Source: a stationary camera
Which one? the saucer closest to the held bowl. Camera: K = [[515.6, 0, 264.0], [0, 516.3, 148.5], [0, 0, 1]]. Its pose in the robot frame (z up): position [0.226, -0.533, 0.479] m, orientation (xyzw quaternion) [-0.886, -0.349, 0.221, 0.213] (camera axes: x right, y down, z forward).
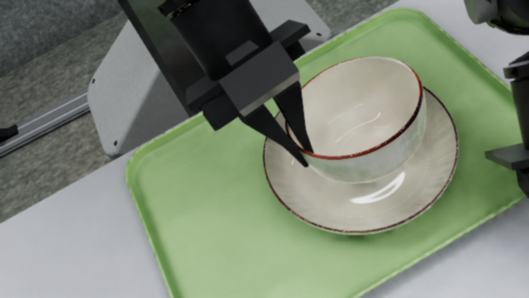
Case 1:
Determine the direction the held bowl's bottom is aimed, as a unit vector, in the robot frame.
[0.25, 0.00, -0.97]

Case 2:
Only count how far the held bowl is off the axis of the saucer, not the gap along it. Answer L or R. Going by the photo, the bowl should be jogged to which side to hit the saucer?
L

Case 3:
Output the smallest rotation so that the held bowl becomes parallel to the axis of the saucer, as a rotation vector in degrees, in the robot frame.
[0, 14, 0]

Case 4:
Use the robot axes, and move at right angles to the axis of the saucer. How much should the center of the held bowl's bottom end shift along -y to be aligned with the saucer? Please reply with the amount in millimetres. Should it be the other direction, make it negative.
-5

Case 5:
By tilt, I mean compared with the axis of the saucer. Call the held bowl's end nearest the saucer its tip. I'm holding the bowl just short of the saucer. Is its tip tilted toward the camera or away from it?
Toward the camera.

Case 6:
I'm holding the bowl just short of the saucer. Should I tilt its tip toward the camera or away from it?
Away from the camera.

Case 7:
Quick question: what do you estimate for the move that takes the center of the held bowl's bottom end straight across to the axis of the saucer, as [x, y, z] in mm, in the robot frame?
[-25.0, 5.4, 0.0]

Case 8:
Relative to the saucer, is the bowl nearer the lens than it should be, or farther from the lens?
Nearer

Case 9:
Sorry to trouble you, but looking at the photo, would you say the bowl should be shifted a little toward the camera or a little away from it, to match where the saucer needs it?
away

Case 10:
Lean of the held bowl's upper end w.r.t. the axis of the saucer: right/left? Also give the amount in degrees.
9° left
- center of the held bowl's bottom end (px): (372, 157)
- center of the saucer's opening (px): (356, 143)
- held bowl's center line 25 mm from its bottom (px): (364, 138)
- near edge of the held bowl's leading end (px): (375, 182)
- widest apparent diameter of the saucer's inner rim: 191 px
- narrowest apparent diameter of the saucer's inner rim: 157 px
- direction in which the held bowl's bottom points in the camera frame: [0.40, 0.64, 0.66]
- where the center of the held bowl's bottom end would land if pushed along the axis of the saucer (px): (372, 161)
